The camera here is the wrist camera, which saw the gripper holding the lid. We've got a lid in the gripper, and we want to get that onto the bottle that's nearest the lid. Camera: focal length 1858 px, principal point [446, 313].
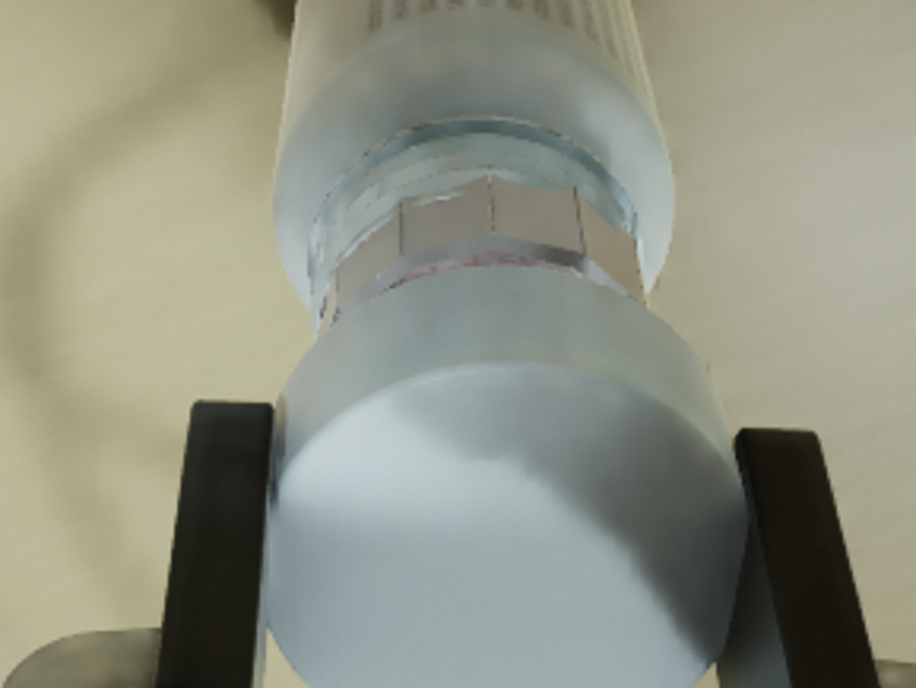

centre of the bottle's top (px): [490, 383]
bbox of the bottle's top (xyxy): [315, 234, 664, 519]
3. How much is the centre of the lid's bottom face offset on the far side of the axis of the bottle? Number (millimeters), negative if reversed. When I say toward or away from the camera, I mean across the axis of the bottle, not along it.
-8.9
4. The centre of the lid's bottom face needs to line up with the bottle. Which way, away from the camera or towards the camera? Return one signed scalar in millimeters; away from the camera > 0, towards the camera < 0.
+8.9
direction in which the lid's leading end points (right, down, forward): [-0.02, -0.50, 0.86]
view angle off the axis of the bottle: 36°
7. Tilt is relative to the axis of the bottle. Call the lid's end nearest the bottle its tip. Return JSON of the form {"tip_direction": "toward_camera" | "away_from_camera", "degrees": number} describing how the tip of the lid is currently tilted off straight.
{"tip_direction": "away_from_camera", "degrees": 3}
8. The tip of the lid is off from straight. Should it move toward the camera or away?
toward
